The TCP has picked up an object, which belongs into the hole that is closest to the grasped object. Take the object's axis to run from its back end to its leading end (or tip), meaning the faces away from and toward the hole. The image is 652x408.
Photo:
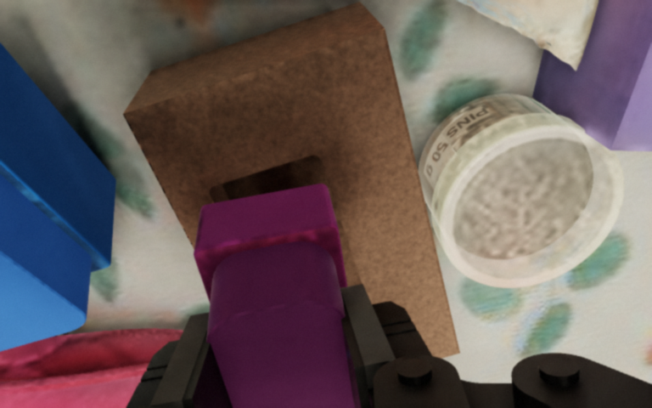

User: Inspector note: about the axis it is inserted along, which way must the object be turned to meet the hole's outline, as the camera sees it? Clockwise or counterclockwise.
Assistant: counterclockwise

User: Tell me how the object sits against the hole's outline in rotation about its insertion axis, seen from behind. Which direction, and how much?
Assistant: Clockwise, 8 degrees

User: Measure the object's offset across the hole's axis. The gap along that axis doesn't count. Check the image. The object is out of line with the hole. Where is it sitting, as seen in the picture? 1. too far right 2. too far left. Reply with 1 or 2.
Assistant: 2

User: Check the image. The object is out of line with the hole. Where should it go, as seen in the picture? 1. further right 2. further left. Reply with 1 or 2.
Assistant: 1

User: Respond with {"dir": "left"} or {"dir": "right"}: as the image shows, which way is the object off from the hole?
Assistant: {"dir": "left"}

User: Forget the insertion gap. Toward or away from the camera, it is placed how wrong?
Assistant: Too much toward the camera

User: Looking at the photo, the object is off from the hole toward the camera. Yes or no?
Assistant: Yes
